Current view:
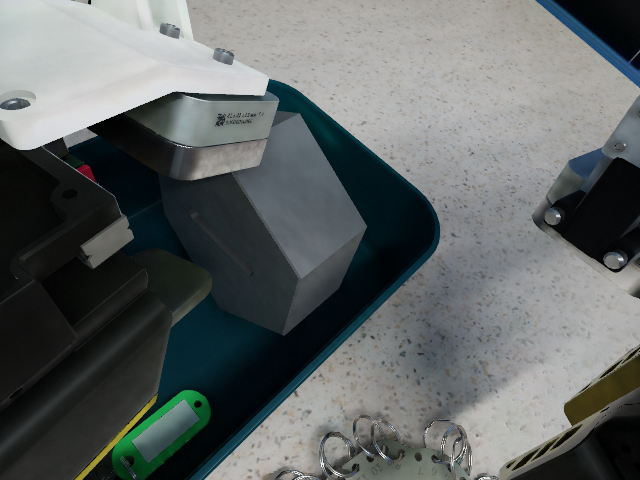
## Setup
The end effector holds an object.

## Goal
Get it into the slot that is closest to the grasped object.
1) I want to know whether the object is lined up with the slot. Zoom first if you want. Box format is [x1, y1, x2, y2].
[110, 160, 290, 340]
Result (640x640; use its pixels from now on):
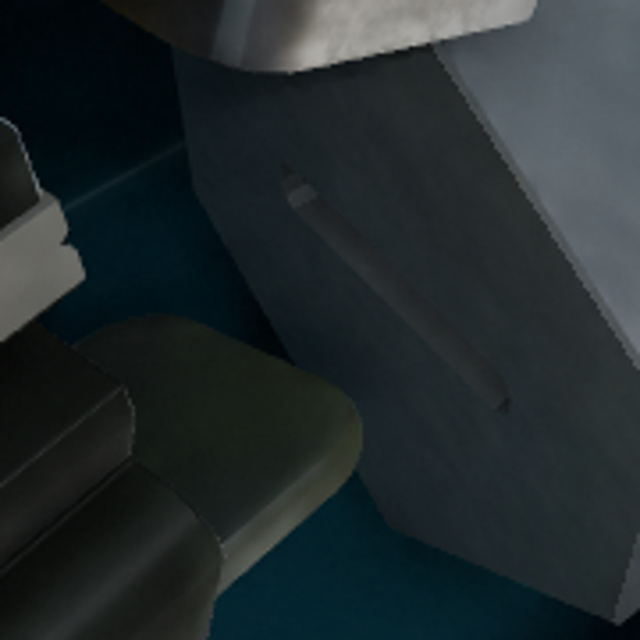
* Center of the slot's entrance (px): (390,286)
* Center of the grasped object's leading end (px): (267,362)
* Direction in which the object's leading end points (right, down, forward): [0.55, -0.54, 0.64]
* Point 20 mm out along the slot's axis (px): (259,370)
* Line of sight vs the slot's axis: 68.9 deg
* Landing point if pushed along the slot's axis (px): (389,284)
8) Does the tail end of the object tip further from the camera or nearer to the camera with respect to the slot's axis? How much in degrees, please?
Nearer, 8.9 deg
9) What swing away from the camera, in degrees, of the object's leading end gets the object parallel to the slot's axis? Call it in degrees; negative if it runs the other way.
-8.9
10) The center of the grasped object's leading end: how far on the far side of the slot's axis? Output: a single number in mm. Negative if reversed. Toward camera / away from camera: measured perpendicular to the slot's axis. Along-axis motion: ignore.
-0.1
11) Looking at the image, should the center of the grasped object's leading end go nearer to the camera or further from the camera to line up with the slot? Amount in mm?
Further, 0.1 mm
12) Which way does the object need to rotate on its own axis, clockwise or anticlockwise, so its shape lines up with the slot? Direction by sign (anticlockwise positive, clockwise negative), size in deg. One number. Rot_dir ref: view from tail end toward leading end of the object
-21.7
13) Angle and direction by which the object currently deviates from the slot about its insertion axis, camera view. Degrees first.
21.7° counterclockwise
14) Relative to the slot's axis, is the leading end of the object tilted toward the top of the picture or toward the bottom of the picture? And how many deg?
Up, 4.7 deg
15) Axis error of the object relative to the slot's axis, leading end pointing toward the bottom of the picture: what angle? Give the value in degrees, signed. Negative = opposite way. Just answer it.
-4.7
